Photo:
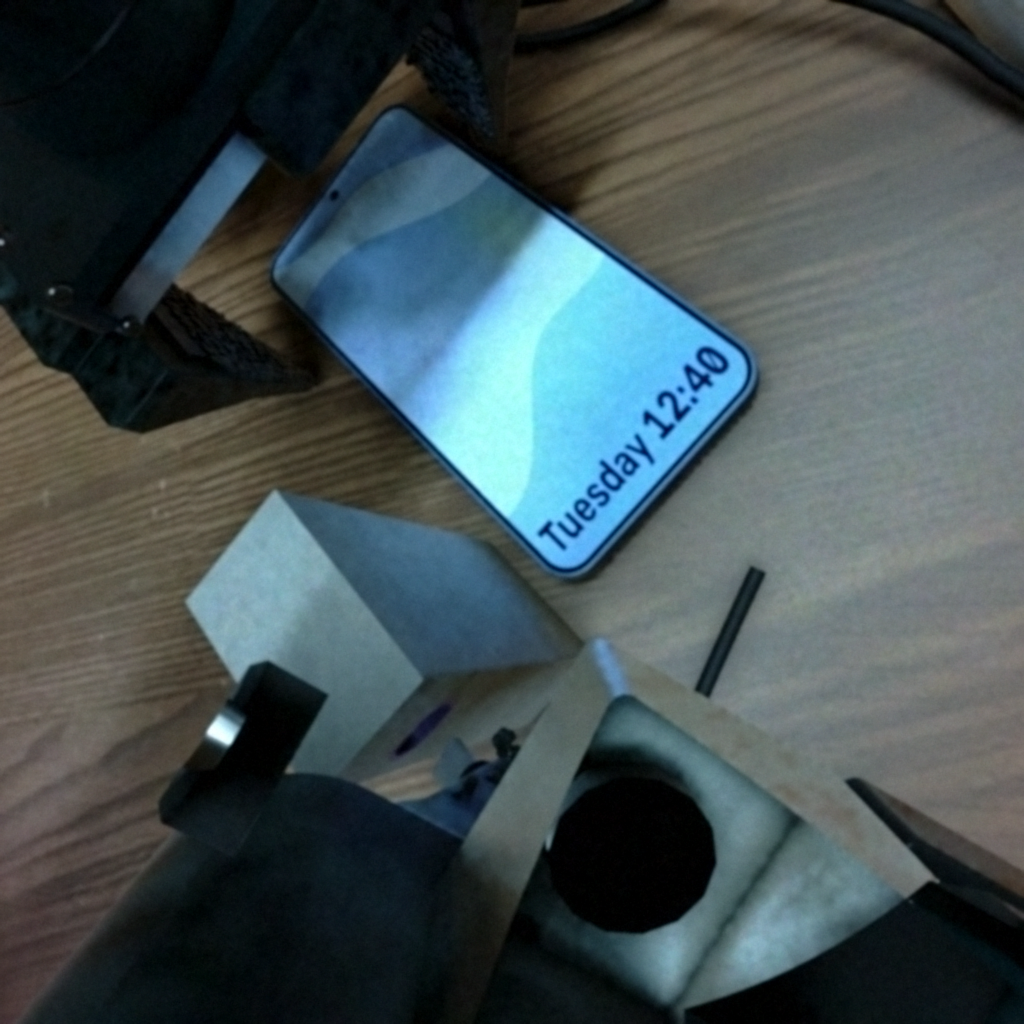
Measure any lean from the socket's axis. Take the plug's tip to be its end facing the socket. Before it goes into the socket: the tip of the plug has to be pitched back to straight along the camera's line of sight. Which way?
Toward the lens
